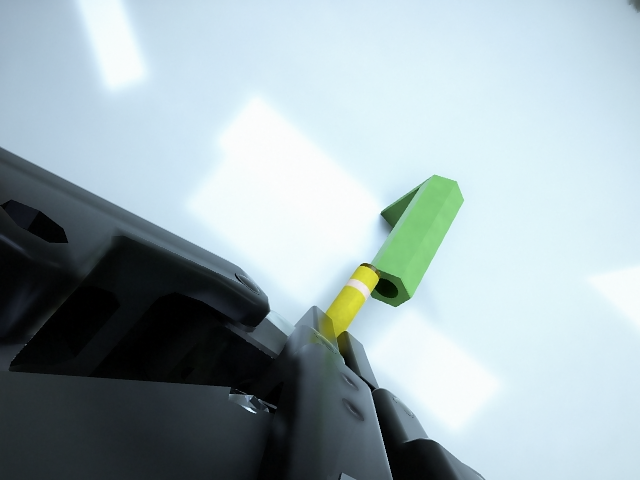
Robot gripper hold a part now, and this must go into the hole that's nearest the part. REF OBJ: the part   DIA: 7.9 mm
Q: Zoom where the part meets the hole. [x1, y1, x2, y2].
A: [300, 200, 440, 340]
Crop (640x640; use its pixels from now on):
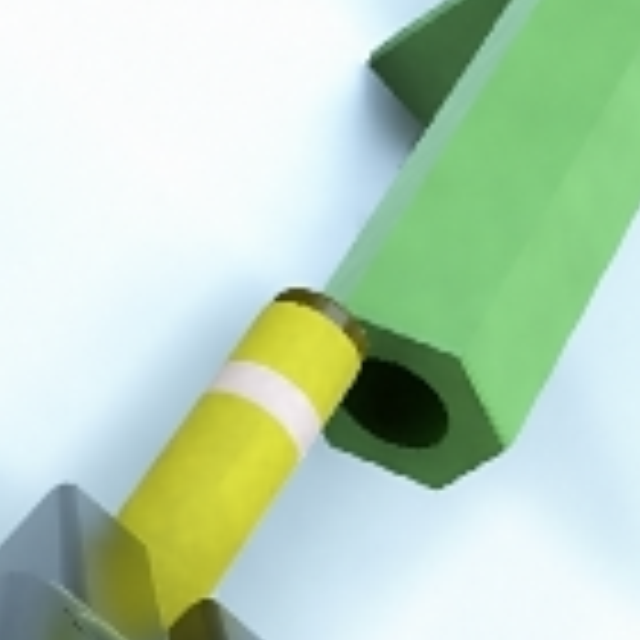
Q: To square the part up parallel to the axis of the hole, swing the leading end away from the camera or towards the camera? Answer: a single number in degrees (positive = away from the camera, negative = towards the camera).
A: 5
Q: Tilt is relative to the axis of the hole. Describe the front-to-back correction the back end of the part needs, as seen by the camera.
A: Leaning toward the camera
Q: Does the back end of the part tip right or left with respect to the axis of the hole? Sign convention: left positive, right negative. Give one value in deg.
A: 2
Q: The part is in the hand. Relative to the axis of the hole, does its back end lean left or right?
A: left
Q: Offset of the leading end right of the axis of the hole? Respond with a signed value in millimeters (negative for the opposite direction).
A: -7.0
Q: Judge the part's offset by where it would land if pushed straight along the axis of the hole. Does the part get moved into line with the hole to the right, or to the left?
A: right
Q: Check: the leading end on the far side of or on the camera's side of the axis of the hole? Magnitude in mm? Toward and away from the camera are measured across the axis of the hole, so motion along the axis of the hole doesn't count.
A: 6.8 mm to the camera's side
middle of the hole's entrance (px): (391, 403)
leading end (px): (322, 323)
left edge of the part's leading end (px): (277, 293)
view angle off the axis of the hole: 53 degrees
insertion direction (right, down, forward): [0.49, -0.63, 0.61]
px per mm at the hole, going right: 14.2
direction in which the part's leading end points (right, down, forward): [0.53, -0.66, 0.53]
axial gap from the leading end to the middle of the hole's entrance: 2.4 mm
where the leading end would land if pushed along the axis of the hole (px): (336, 300)
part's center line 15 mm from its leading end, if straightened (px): (223, 476)
